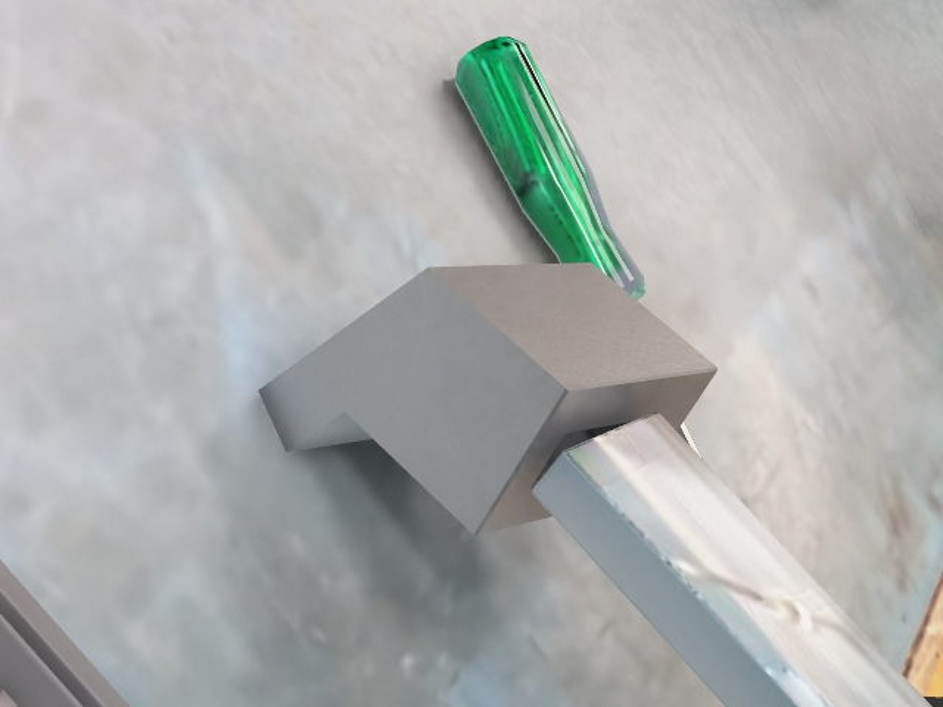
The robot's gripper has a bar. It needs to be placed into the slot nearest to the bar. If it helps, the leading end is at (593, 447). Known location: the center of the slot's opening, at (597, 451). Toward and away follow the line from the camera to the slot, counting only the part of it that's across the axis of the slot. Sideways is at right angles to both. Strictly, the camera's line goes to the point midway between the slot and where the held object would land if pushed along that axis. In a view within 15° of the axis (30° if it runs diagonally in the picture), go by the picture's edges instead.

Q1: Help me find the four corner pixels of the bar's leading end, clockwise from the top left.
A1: (559, 444), (658, 408), (624, 449), (525, 487)
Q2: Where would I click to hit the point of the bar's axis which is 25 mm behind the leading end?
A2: (683, 546)
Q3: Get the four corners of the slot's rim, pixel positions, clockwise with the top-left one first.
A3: (565, 433), (661, 416), (627, 468), (529, 489)
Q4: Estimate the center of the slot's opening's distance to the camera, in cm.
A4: 35.3 cm
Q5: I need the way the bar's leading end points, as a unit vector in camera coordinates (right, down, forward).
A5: [-0.63, -0.70, 0.32]
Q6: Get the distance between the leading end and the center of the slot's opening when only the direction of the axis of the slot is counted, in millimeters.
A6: 2
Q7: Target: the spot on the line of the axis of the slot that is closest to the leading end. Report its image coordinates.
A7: (605, 458)
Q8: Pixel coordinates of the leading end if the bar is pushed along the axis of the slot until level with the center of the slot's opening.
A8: (585, 440)
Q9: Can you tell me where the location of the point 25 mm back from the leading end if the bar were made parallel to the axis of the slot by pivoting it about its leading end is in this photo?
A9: (691, 533)
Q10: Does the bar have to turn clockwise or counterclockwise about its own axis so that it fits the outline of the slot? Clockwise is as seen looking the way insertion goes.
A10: clockwise
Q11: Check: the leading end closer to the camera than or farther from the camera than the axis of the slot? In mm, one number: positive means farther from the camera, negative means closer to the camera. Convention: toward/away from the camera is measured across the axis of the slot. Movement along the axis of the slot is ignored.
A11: -9
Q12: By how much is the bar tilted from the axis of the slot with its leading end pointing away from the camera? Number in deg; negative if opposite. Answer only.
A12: -6
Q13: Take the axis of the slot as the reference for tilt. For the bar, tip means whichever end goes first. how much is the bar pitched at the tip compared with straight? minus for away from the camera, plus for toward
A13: +6°
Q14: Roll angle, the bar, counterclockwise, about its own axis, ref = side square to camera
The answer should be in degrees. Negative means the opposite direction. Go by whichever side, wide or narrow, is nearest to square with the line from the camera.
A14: +31
